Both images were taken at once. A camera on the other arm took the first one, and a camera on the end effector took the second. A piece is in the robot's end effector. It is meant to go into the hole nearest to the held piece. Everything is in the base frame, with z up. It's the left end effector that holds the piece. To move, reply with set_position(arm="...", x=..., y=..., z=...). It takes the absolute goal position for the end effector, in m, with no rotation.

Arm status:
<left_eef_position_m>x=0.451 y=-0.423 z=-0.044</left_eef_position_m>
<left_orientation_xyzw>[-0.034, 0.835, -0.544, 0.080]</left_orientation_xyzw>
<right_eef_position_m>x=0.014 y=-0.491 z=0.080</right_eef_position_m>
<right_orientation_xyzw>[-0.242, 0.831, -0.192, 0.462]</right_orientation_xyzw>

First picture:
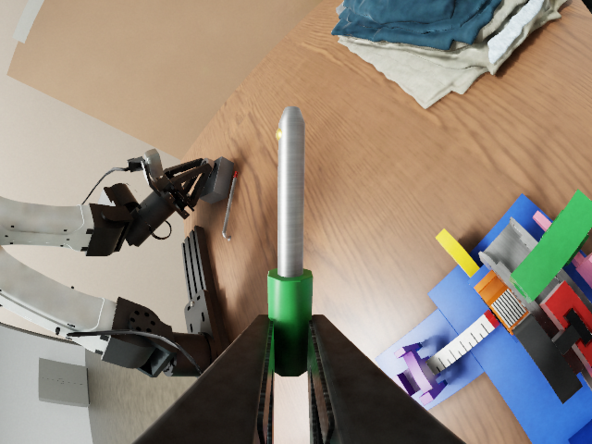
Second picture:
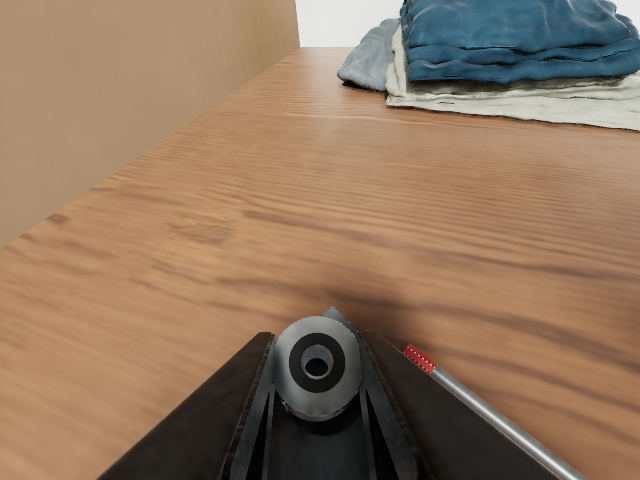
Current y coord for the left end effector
-0.423

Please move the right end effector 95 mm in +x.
set_position(arm="right", x=0.109, y=-0.491, z=0.080)
